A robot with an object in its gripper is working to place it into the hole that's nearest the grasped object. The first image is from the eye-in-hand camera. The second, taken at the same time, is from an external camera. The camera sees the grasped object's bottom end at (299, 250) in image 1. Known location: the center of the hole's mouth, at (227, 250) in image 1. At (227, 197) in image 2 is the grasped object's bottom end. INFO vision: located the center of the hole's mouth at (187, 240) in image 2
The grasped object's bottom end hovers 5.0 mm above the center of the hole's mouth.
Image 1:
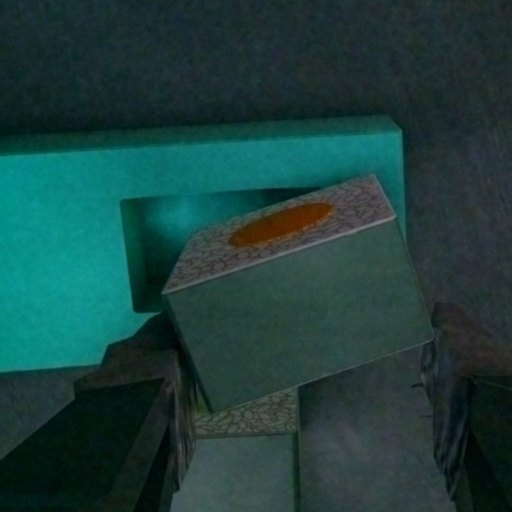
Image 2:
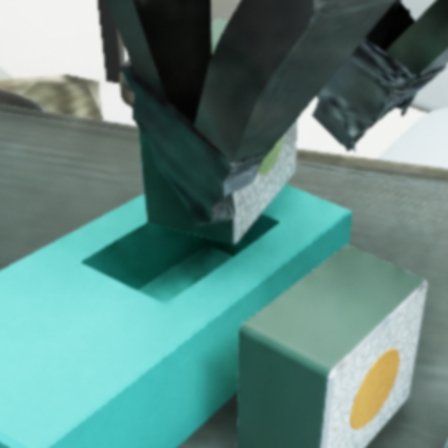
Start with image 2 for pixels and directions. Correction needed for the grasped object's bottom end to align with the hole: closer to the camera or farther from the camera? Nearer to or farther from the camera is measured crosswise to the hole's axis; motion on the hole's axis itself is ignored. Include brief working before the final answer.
Image 2: leading end at (227, 197), hole at (187, 240)
Image 1: leading end at (299, 250), hole at (227, 250)
Let g be the gap along the axis, d the offset away from image 2's camera, and s the offset to the right in image 2
s ≈ 9.3 mm
In image 2 it looks 10.1 mm out along the axis: 0.82 g + 0.58 d - 0.02 s = 10.1
In image 1 it looks -3.6 mm out along the axis: 0.28 g - 0.85 d + 0.45 s = -3.6
Solving: g = 4.9 mm, d = 10.8 mm
=> Closer
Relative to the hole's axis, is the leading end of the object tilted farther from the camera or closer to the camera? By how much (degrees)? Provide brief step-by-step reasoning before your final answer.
Leading end at (227, 197)
10 mm back along its center line: (226, 160)
If it were straight, that would be at (226, 160)
The difference has a component of 0.1 px farther from the camera
At about 2.13 px/mm, that's 0.1 / 2.13 = 0.0 mm
Its tail end leans asin(0.0 / 10) = 0° that way
=> 0°
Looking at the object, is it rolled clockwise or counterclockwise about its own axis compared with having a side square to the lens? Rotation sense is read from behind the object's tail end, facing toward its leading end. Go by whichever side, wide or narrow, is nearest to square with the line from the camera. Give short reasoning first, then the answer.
Across its leading end, its midline runs from (186, 186) to (268, 207)
Square to the camera, that would run from (181, 196) to (271, 197)
So it's rolled about 25° clockwise
=> Clockwise
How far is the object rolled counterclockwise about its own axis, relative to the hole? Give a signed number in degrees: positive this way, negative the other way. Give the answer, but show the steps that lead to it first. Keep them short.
Across its leading end, its midline runs from (186, 186) to (268, 207)
Matched to the hole, that would run from (192, 182) to (262, 212)
So it's rolled about 15° counterclockwise
=> 15
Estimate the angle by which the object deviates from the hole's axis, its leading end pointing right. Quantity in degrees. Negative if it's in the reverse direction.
-1
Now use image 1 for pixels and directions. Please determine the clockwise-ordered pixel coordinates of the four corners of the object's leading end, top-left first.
(189, 230), (374, 171), (405, 269), (227, 328)
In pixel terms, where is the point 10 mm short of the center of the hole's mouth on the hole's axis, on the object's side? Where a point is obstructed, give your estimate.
(223, 264)
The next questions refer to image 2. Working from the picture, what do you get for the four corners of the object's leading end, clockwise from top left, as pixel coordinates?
(146, 224), (220, 154), (296, 173), (234, 247)
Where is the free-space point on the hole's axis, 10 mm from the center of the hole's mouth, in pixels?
(185, 204)
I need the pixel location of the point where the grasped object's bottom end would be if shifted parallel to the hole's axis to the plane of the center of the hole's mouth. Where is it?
(227, 214)
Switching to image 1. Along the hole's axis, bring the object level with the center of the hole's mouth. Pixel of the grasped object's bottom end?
(299, 244)
